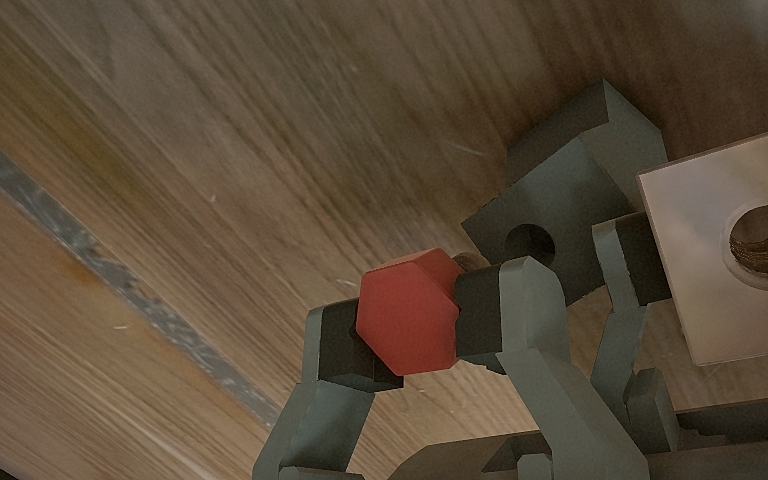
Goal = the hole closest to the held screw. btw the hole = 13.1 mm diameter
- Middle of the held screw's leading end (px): (472, 275)
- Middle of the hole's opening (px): (529, 248)
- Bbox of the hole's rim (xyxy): [504, 223, 555, 273]
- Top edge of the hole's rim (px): (531, 223)
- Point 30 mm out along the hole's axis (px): (486, 283)
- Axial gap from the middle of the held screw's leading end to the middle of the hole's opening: 14.8 mm
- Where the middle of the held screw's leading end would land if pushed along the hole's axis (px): (494, 259)
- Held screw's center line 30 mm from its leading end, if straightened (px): (416, 316)

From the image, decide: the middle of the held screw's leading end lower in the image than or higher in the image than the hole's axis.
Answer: Lower

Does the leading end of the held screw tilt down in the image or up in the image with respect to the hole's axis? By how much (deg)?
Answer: Down, 0.1°

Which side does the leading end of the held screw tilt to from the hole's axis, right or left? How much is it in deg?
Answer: Right, 1.5°

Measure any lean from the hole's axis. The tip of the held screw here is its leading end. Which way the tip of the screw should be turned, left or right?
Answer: It should be turned to the left.
